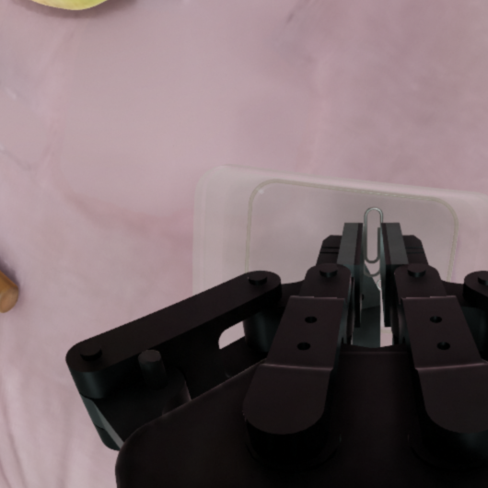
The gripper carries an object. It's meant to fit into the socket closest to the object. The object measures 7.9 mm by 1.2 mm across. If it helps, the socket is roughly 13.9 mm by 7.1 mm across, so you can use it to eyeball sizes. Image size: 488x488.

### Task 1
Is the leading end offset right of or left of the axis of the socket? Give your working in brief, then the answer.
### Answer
Leading end at [372, 276], socket at [346, 296]
Gap along the axis ≈ 8.4 mm
Pushed straight in, it lands at [371, 296]
Its miss has a component of 25.8 px right
Scale that way ≈ 2.59 px/mm
Offset = 25.8 / 2.59 = 10.0 mm
=> right
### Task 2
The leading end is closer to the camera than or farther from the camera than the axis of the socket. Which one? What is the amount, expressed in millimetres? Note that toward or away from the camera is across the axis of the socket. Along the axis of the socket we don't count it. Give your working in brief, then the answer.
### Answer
Leading end at [372, 276], socket at [346, 296]
Gap along the axis ≈ 8.4 mm
Pushed straight in, it lands at [371, 296]
Its miss has a component of 0.0 px farther from the camera
Scale that way ≈ 0.98 px/mm
Offset = 0.0 / 0.98 = 0.0 mm
=> 0.0 mm
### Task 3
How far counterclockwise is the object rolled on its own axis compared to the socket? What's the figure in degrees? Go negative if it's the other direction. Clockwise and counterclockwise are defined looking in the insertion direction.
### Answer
8
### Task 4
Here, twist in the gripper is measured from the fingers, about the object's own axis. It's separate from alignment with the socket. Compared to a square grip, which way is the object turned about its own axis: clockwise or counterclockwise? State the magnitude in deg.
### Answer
counterclockwise, 7°
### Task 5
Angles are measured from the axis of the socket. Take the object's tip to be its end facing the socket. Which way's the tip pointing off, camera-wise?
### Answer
Away from the camera.
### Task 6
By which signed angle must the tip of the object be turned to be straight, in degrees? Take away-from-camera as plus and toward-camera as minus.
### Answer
-7°
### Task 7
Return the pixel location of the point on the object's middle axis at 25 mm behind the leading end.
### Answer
[372, 216]
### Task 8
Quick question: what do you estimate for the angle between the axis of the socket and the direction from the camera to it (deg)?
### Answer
67°
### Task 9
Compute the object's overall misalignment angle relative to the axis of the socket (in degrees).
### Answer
7°
